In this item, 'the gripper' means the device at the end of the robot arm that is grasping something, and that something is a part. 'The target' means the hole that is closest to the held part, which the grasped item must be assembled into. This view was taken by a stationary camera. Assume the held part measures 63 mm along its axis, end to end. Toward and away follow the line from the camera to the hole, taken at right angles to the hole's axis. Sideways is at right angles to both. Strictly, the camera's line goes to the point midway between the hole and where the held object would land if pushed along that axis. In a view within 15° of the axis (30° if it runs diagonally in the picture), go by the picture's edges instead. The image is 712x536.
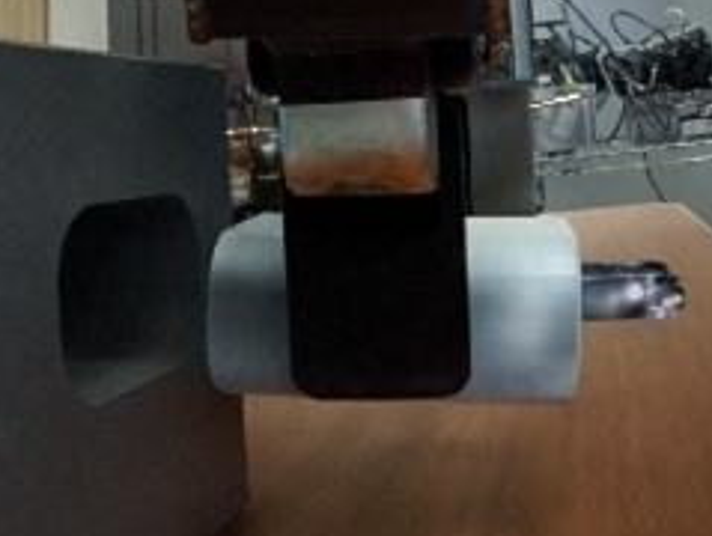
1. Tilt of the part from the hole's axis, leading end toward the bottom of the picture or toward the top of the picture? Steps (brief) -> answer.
Leading end at (240, 296)
50 mm back along its center line: (588, 304)
If it were straight, that would be at (589, 286)
The difference has a component of 18.4 px toward the bottom of the picture
At about 7.03 px/mm, that's 18.4 / 7.03 = 2.6 mm
Its tail end leans asin(2.6 / 50) = 3° that way, so its leading end points toward the top of the picture
Final answer: up
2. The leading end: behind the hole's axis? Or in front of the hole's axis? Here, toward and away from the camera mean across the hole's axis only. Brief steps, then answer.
Leading end at (240, 296), hole at (138, 292)
Gap along the axis ≈ 4.4 mm
Pushed straight in, it lands at (212, 296)
Its miss has a component of 74.0 px away from the viewer
Scale that way ≈ 2.99 px/mm
Offset = 74.0 / 2.99 = 24.7 mm
Final answer: behind
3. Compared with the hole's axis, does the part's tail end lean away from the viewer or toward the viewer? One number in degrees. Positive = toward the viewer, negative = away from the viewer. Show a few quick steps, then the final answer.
If it were straight, the part would be seen about 69° from end-on
It's seen about 77° from end-on
Its tail end leans 77 - 69 = 8° away from the viewer, so its leading end points toward the viewer
Final answer: -8
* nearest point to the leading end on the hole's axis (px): (169, 293)
